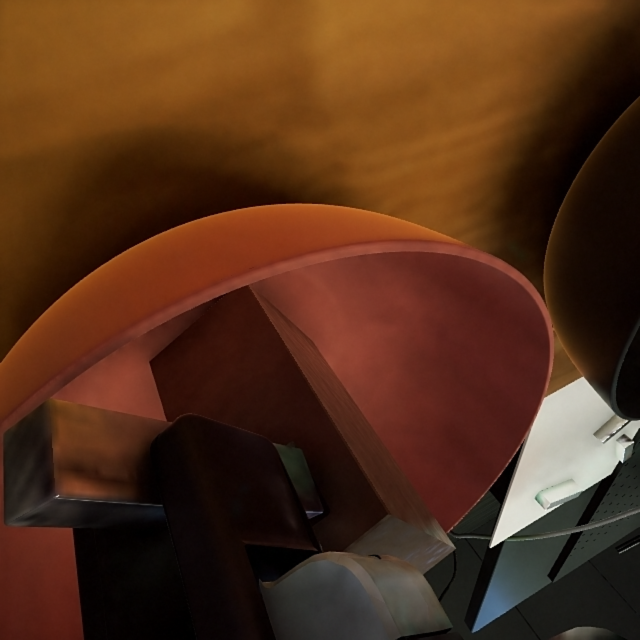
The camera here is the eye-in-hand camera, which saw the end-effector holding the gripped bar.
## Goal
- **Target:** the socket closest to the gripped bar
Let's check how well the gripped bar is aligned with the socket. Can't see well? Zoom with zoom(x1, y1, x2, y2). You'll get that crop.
zoom(60, 280, 420, 640)
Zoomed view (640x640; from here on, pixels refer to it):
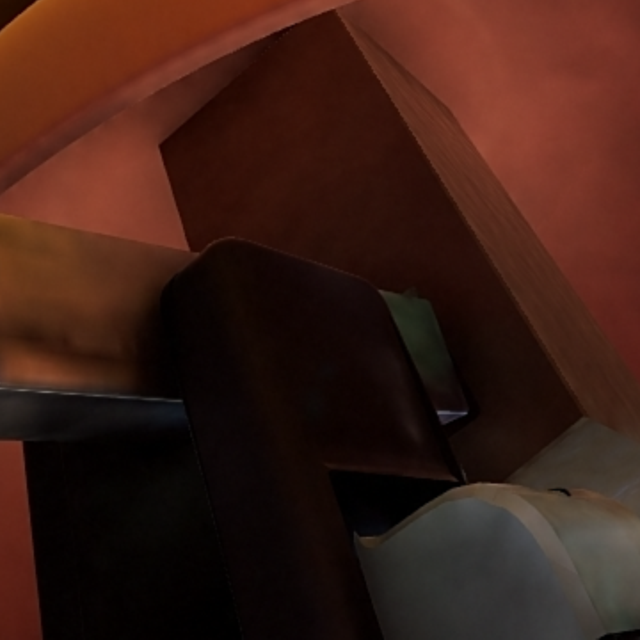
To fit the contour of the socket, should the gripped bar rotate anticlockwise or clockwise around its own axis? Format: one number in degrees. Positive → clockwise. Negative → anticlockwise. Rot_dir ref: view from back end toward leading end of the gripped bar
-12
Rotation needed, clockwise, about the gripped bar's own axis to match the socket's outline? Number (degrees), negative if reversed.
-12
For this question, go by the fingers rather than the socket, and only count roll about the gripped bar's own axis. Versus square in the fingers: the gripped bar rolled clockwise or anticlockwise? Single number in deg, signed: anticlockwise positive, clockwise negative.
-10
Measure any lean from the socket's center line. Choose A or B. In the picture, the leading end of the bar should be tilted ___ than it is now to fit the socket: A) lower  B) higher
A
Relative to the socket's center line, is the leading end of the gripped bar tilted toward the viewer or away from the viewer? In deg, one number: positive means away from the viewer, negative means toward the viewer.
+3
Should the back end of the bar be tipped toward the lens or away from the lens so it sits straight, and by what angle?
Away from the lens, 3°
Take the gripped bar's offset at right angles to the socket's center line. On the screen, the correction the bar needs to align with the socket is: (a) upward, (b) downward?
(b) downward
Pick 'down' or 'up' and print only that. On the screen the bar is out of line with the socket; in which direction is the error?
up
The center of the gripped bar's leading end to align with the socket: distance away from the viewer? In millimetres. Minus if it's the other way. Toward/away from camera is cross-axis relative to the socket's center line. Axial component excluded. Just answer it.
+4.6
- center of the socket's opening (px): (400, 381)
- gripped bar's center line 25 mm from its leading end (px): (277, 357)
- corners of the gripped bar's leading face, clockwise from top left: (372, 333), (431, 298), (472, 412), (408, 447)
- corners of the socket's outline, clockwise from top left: (329, 354), (414, 283), (482, 412), (384, 491)
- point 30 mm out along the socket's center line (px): (235, 312)
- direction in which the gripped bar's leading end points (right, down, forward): [0.50, 0.33, 0.80]
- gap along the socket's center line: 3.6 mm
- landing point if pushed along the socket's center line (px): (435, 378)
